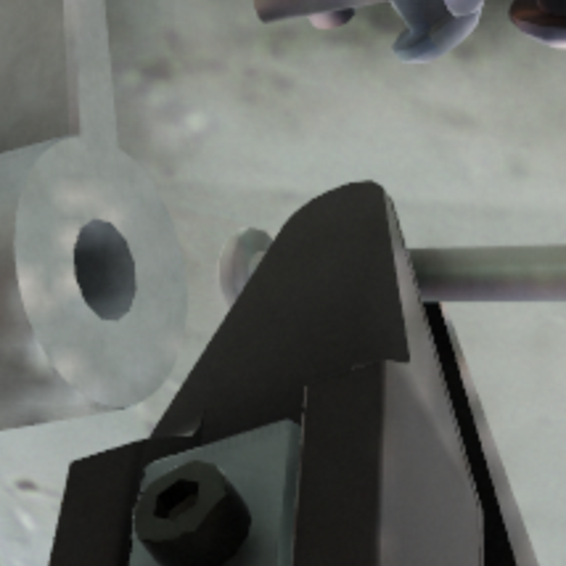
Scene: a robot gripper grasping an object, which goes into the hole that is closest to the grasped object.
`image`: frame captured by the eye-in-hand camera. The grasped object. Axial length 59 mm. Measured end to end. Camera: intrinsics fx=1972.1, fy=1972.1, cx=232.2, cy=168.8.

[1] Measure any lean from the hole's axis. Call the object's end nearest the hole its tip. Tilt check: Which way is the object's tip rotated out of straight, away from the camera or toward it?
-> The tip is rotated 10.2° away from the camera.
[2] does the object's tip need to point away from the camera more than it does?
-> no
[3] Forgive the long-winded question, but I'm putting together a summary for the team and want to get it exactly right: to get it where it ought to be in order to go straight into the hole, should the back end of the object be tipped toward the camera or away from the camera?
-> Away
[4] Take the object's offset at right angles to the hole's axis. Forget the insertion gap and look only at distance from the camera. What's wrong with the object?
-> Too close to the camera.
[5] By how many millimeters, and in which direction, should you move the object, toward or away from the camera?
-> 2.9 mm away from the camera
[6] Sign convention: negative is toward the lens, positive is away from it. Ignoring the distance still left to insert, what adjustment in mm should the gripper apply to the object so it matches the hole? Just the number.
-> 2.9
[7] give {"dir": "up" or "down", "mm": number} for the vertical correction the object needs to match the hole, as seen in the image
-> {"dir": "up", "mm": 2.4}
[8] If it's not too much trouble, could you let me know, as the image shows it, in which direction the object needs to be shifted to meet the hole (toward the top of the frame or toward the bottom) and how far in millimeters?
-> Toward the top of the frame, 2.4 mm
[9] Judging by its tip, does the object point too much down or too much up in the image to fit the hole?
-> up
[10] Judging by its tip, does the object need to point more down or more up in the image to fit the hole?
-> down
